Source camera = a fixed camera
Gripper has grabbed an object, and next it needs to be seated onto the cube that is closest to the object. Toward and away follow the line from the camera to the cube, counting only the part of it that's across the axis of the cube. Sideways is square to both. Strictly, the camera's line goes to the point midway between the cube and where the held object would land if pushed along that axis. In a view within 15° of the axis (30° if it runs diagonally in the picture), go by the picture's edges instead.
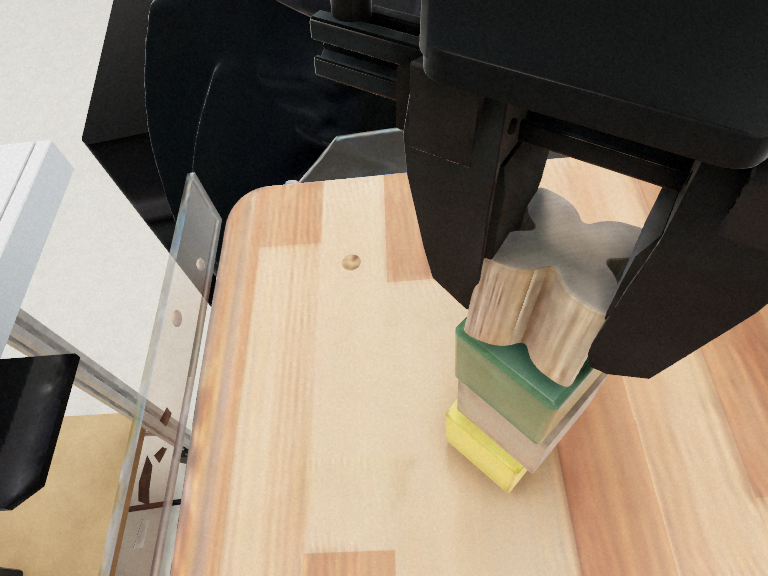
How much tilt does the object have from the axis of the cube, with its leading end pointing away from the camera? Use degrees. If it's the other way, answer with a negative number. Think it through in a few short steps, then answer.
Leading end at (538, 322)
20 mm back along its center line: (563, 260)
If it were straight, that would be at (552, 271)
The difference has a component of 14.7 px farther from the camera
At about 4.39 px/mm, that's 14.7 / 4.39 = 3.3 mm
Its rear end leans asin(3.3 / 20) = 9° that way, so its leading end points closer to the camera
Answer: -9
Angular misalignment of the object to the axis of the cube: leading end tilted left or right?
Left
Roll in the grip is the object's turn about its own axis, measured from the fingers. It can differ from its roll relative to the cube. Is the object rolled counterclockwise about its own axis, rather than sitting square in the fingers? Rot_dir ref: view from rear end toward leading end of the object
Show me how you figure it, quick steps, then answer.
Across its leading end, its midline runs from (487, 296) to (592, 349)
Square in the fingers, that would run from (486, 298) to (593, 347)
So it's rolled about 4° clockwise
Answer: No
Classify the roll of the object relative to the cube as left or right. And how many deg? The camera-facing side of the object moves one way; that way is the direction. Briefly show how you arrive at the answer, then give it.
Across its leading end, its midline runs from (487, 296) to (592, 349)
Matched to the cube, that would run from (493, 290) to (587, 357)
So it's rolled about 11° right
Answer: Right, 11°
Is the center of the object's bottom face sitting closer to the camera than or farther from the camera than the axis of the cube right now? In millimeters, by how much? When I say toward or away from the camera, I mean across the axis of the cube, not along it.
Closer, 3.0 mm
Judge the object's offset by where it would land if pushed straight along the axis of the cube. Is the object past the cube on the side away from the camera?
No
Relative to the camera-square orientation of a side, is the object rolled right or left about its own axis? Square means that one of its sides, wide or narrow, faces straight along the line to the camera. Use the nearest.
Left
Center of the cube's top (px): (542, 324)
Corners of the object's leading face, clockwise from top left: (511, 264), (612, 312), (570, 392), (461, 332)
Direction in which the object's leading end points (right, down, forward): [-0.01, 0.63, 0.77]
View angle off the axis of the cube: 29°
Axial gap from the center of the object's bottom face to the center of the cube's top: 5.8 mm
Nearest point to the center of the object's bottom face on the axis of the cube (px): (546, 311)
